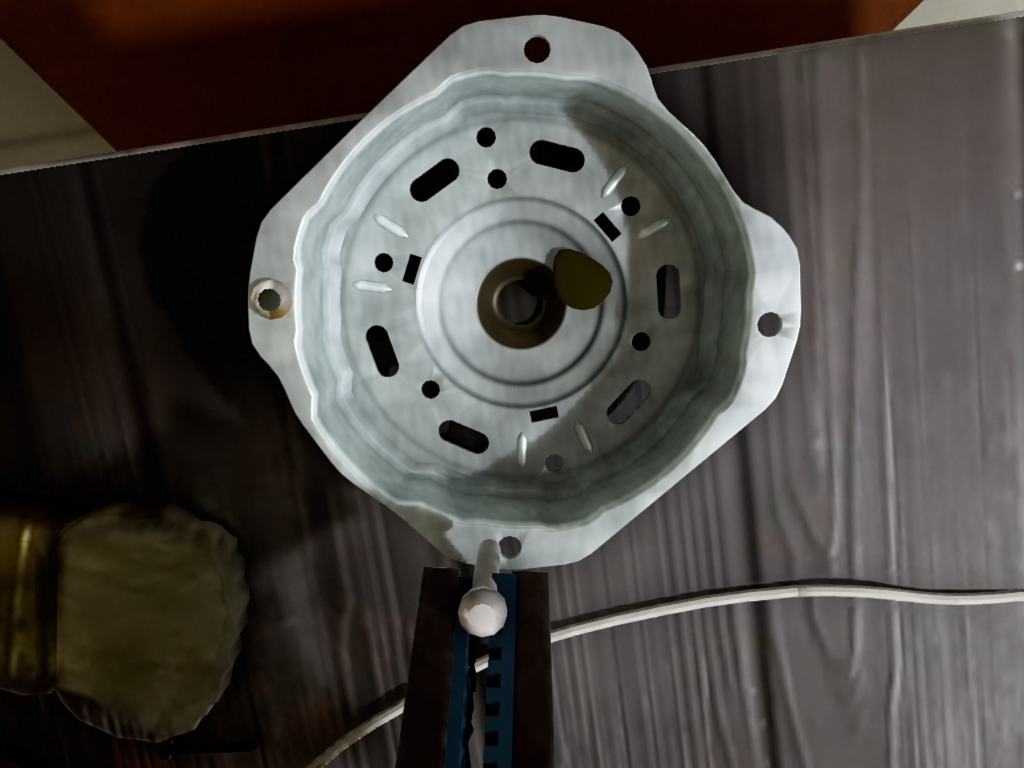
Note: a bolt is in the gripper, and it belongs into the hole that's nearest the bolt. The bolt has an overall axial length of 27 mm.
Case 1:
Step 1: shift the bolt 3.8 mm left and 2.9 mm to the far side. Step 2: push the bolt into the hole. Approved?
No. That move goes the wrong way. Move the bolt 3.8 mm right and 2.9 mm to the far side. Then slide it straight in.
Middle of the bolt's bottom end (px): [489, 548]
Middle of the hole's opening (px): [509, 547]
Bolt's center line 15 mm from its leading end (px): [485, 582]
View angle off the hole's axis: 22°
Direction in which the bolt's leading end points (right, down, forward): [0.01, -0.16, 0.99]
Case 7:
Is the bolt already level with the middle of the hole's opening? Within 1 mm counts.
No
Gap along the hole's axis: 8.2 mm
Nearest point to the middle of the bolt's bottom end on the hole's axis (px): [509, 564]
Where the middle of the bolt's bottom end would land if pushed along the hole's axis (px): [490, 532]
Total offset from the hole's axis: 4.8 mm
